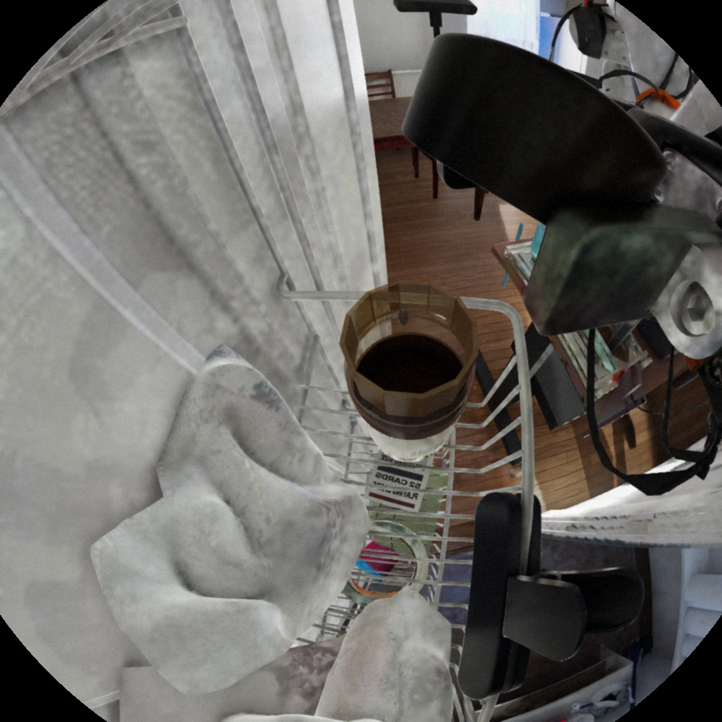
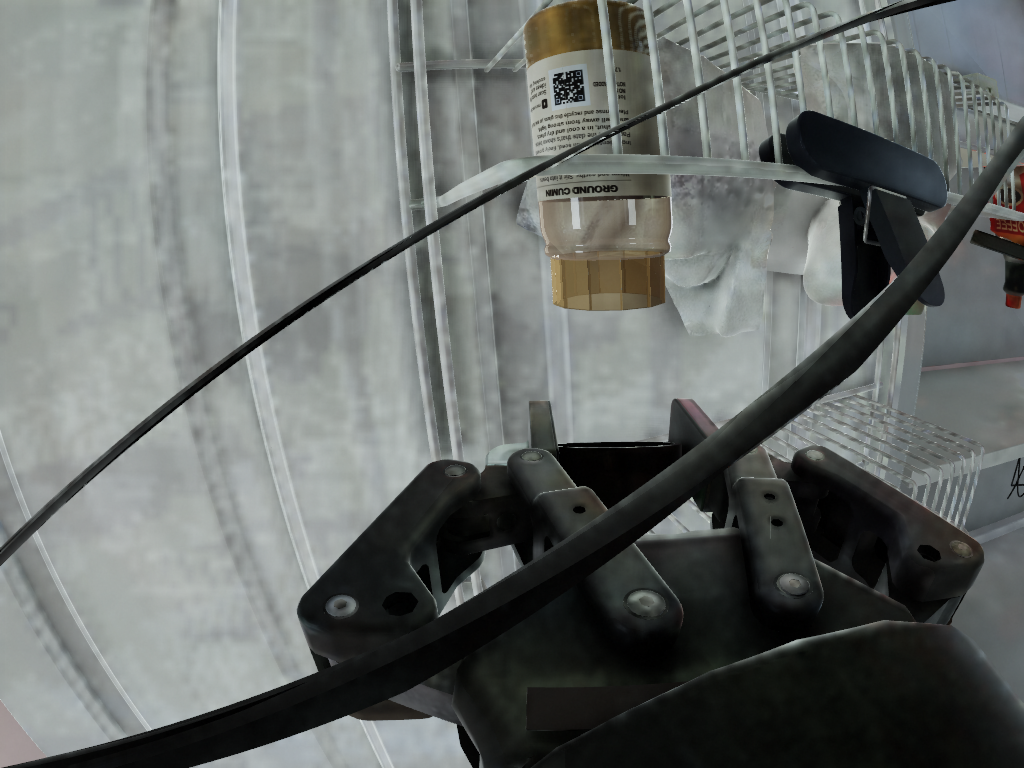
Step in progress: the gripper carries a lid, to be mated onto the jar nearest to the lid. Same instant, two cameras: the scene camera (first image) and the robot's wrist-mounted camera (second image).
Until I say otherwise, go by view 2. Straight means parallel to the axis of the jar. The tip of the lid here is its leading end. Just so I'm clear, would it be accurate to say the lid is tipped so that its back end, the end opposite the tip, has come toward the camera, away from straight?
Yes
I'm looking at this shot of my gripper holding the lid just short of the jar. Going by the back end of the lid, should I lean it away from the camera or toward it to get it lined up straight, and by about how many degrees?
Away from the camera, 22°
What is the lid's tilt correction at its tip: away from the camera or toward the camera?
The tip needs 22° toward the camera.
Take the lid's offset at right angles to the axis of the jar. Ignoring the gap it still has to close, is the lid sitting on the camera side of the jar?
Yes
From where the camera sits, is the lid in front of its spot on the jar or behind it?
in front
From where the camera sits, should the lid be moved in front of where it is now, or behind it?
behind
